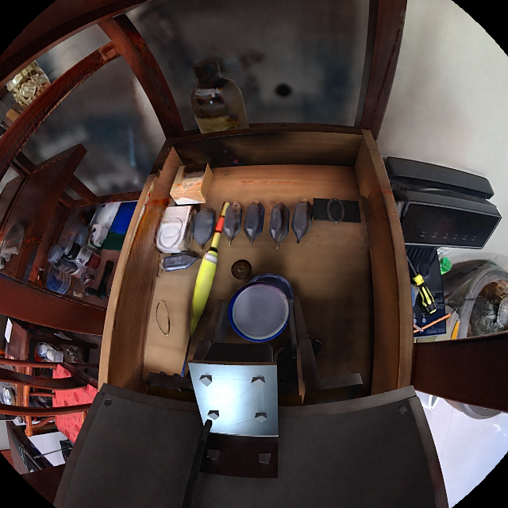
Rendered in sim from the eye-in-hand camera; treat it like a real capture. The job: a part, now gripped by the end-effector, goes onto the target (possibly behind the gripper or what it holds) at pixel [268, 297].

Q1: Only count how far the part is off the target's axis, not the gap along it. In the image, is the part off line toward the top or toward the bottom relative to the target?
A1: Toward the bottom
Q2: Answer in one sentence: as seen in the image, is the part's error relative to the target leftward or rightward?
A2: Its error is leftward.
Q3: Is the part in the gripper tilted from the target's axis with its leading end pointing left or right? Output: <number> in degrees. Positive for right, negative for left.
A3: -2
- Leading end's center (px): (258, 311)
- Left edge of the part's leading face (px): (229, 311)
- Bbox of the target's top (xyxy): [242, 273, 294, 324]
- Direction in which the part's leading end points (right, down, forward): [0.11, 0.46, 0.88]
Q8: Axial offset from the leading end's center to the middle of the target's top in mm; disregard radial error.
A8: Unclear from nearly end-on: roughly 6 to 26 mm. A side view would settle it.
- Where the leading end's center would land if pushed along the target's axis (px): (261, 314)
